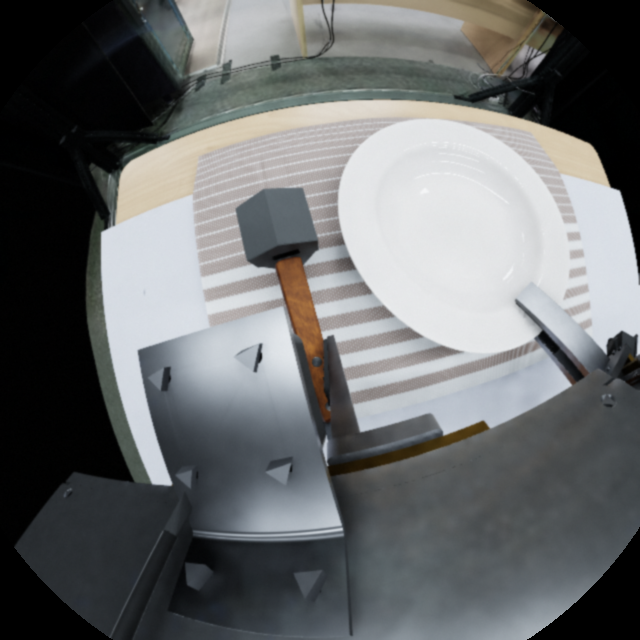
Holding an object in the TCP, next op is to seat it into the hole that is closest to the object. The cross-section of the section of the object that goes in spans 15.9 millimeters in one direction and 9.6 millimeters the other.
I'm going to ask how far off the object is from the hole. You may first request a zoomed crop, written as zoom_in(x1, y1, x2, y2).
zoom_in(220, 210, 350, 340)
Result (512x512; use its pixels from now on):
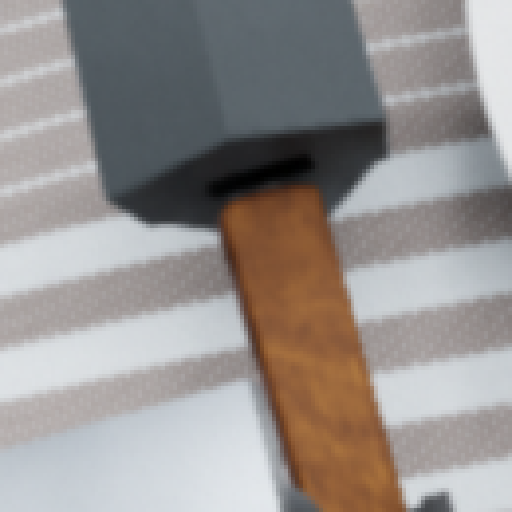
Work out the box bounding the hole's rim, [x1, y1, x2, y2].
[203, 155, 314, 198]
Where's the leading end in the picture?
(263, 197)
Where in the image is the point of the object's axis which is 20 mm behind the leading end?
(299, 325)
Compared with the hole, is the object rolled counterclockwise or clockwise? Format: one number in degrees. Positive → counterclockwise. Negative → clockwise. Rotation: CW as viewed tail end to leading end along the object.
-8.0
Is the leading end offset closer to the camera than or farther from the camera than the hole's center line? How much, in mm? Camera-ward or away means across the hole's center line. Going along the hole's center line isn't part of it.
Unclear from this view: probably between 3 mm closer and 8 mm farther. A closer look or another angle would help.
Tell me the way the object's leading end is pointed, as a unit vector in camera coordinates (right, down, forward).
[-0.28, -0.96, -0.01]
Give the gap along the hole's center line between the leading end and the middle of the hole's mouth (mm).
3
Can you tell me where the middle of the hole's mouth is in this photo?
(257, 177)
